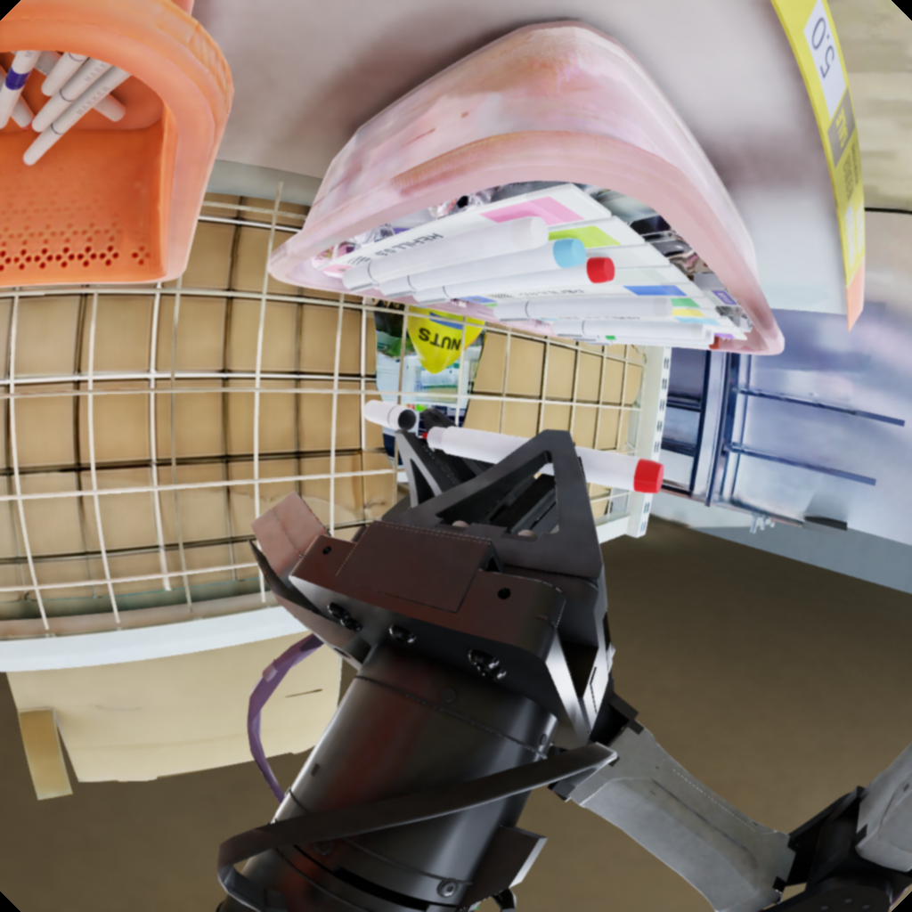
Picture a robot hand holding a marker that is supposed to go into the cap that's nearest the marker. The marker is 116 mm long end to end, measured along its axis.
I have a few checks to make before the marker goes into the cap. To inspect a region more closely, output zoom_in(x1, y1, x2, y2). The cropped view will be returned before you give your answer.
zoom_in(370, 360, 500, 490)
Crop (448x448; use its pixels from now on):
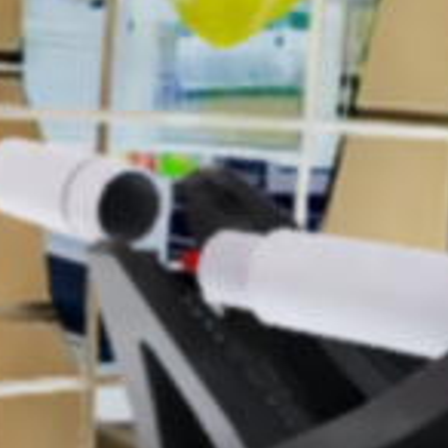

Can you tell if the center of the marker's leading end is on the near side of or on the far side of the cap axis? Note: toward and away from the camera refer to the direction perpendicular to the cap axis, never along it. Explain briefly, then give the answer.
Leading end at (182, 259), cap at (129, 207)
Gap along the axis ≈ 20.2 mm
Pushed straight in, it lands at (110, 237)
Its miss has a component of 9.6 px to the near side
Scale that way ≈ 5.4 px/mm
Offset = 9.6 / 5.4 = 1.8 mm
So: near side

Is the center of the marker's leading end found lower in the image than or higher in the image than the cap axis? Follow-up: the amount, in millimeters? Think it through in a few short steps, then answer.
Leading end at (182, 259), cap at (129, 207)
Gap along the axis ≈ 20.2 mm
Pushed straight in, it lands at (110, 237)
Its miss has a component of 33.9 px toward the bottom of the picture
Scale that way ≈ 6.44 px/mm
Offset = 33.9 / 6.44 = 5.3 mm
So: lower, 5.3 mm

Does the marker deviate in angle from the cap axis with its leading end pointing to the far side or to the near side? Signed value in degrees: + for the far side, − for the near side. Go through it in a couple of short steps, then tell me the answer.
If it were straight, the marker would be seen about 36° from end-on
It's seen about 48° from end-on
Its back end leans 48 - 36 = 12° to the far side, so its leading end points to the near side
So: -12

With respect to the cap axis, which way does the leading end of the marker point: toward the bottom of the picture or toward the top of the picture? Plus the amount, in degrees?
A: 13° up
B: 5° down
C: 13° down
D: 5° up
B

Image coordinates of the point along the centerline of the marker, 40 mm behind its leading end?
(411, 300)

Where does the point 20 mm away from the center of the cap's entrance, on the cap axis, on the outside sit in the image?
(201, 227)
